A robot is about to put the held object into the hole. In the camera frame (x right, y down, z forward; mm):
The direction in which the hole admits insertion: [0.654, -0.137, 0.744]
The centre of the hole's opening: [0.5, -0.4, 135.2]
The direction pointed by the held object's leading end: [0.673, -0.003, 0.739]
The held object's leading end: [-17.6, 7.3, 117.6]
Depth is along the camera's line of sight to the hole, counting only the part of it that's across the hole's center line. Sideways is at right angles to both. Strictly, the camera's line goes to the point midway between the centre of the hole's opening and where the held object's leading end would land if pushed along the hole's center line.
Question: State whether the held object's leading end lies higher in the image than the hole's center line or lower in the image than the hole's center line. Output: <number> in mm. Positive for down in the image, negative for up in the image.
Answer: +4

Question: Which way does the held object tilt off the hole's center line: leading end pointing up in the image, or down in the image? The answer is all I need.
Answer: down

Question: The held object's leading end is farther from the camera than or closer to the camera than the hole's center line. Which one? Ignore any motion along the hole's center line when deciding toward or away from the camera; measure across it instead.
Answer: farther
